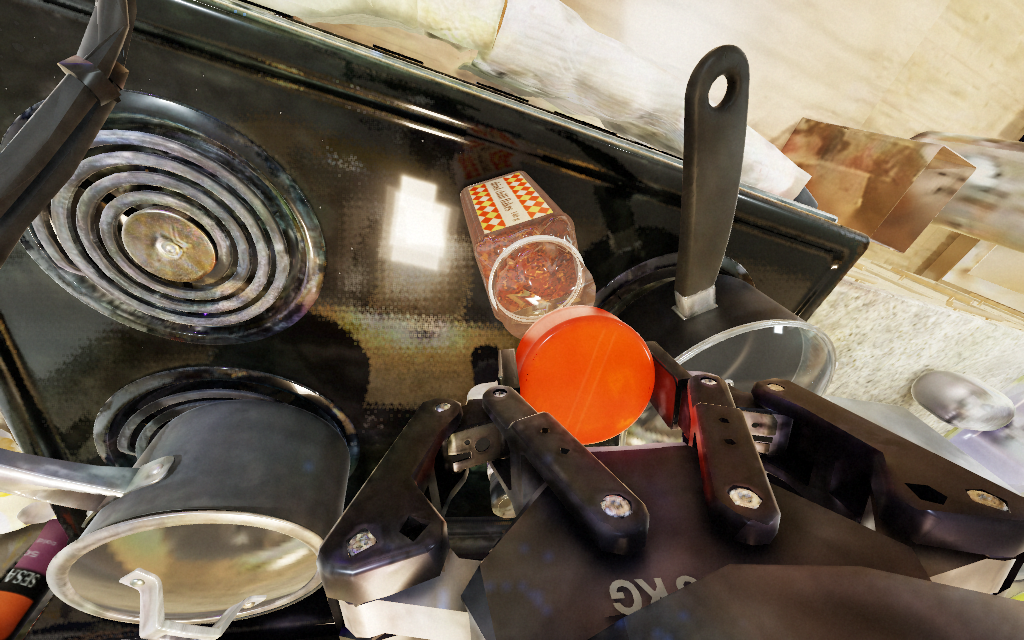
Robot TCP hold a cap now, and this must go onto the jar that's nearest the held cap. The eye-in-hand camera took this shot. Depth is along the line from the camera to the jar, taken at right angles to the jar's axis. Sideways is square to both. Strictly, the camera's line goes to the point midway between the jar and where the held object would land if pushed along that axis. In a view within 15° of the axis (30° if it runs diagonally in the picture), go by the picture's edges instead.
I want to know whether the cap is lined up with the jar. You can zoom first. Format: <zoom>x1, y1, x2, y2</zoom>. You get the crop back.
<zoom>430, 200, 690, 460</zoom>
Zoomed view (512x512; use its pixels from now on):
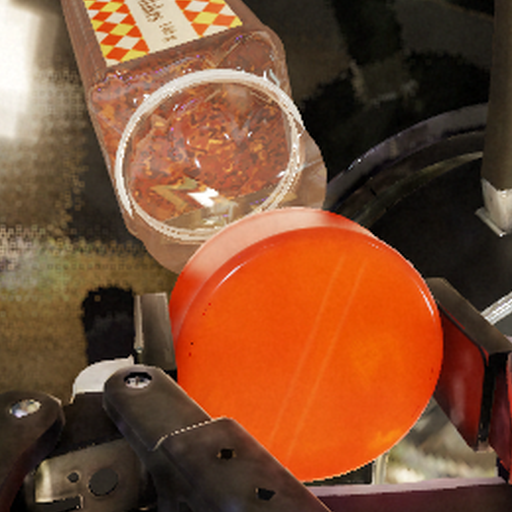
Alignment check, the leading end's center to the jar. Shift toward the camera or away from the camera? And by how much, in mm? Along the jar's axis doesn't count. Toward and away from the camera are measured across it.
Toward, 15 mm
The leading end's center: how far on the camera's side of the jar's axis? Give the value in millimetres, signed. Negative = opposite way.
-15
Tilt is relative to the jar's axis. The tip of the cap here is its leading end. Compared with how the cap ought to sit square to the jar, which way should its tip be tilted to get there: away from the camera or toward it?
Toward it
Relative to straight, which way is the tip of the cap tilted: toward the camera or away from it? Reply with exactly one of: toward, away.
away
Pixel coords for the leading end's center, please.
(286, 325)
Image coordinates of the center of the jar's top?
(232, 202)
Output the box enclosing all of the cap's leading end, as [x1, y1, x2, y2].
[165, 207, 405, 436]
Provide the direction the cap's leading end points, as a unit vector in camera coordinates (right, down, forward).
[-0.08, -0.23, 0.97]
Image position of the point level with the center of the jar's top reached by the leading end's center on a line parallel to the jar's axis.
(247, 246)
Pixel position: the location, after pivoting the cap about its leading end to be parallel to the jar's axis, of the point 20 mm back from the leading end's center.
(318, 388)
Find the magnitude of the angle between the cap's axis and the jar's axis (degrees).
22°
